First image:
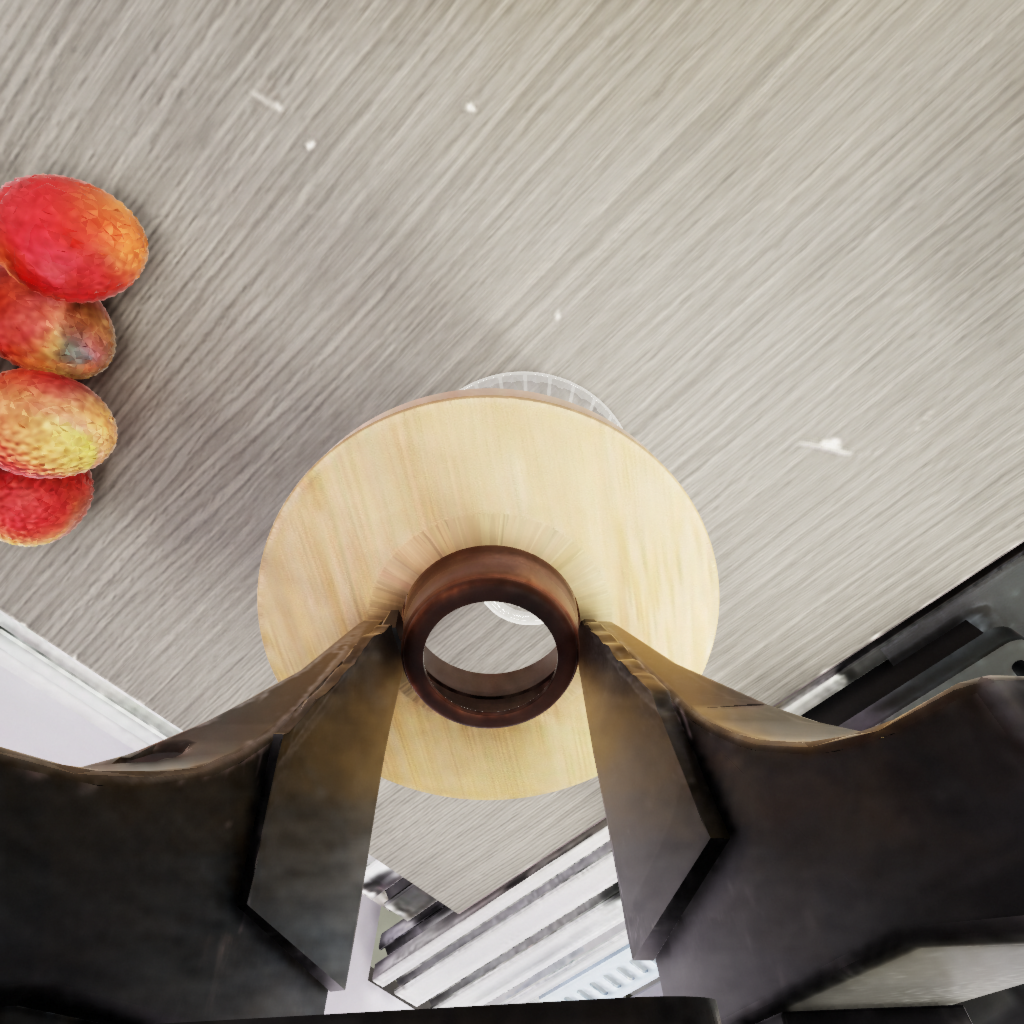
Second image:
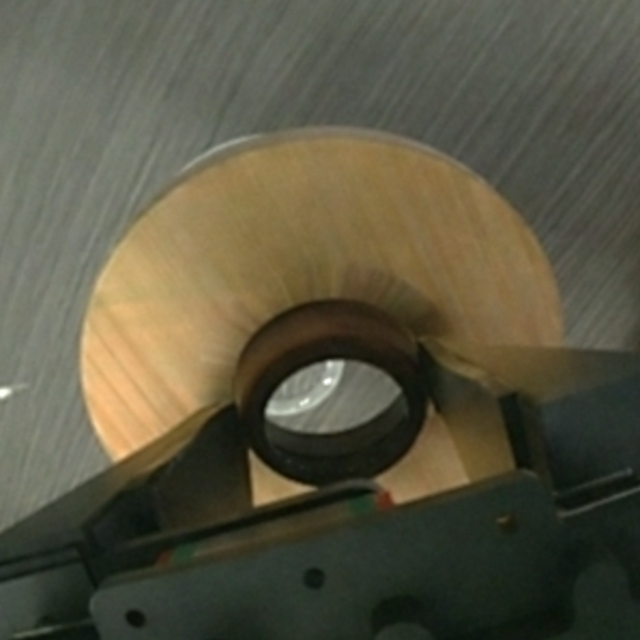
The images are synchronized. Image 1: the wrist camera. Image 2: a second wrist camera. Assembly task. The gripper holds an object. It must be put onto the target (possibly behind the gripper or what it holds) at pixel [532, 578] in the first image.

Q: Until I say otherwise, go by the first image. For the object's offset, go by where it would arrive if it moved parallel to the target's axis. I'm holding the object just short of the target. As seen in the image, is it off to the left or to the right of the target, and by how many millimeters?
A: To the left, 12.0 mm
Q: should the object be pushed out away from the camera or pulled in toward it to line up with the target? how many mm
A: pulled in toward the camera, 2.6 mm
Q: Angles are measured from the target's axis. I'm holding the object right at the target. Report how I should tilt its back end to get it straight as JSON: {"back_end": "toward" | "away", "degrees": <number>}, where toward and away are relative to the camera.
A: {"back_end": "away", "degrees": 2}
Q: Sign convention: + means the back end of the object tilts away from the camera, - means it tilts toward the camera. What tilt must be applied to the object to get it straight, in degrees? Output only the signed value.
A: +2
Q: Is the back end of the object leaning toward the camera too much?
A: Yes
